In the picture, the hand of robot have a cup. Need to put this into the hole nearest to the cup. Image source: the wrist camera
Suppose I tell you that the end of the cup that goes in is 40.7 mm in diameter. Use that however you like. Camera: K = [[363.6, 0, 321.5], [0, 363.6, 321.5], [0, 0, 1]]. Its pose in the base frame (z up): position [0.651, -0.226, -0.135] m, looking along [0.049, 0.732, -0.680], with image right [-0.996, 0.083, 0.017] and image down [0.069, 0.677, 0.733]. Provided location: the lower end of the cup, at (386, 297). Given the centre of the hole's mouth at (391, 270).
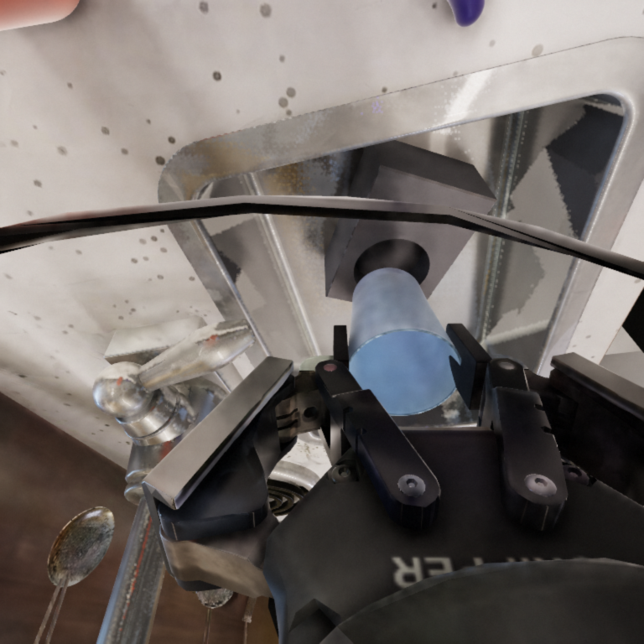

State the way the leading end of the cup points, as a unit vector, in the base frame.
[-0.04, 0.24, -0.97]

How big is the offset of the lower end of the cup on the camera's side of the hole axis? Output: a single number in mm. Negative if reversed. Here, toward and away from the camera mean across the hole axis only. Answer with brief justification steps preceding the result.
Leading end at (386, 297), hole at (391, 270)
Gap along the axis ≈ 11.2 mm
Pushed straight in, it lands at (383, 284)
Its miss has a component of 12.1 px further from the camera
Scale that way ≈ 1.29 px/mm
Offset = 12.1 / 1.29 = 9.4 mm
Final answer: -9.4

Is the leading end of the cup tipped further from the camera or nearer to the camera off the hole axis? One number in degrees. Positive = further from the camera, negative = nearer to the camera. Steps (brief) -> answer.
If it were straight, the cup would be seen about 44° from end-on
It's seen about 31° from end-on
Its tail end leans 44 - 31 = 13° nearer to the camera, so its leading end points further from the camera
Final answer: 13

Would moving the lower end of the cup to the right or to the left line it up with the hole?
Right

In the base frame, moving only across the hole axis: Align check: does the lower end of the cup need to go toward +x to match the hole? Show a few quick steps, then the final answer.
Move to the right ≈ 5.9 mm, along [-0.98, -0.21, 0.00]
Move further from the camera ≈ -9.3 mm, along [-0.21, 0.98, 0.00]
x: 5.9 × -0.98 + -9.3 × -0.21 = -3.8 mm
Final answer: No

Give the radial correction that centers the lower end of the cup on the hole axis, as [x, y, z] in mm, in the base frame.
[-3.8, -10.3, 0.0]
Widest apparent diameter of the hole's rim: 77 px
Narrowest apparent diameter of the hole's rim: 57 px
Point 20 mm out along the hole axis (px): (396, 294)
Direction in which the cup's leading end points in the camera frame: [0.04, -0.55, 0.83]
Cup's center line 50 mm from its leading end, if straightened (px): (400, 369)
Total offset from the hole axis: 11.0 mm
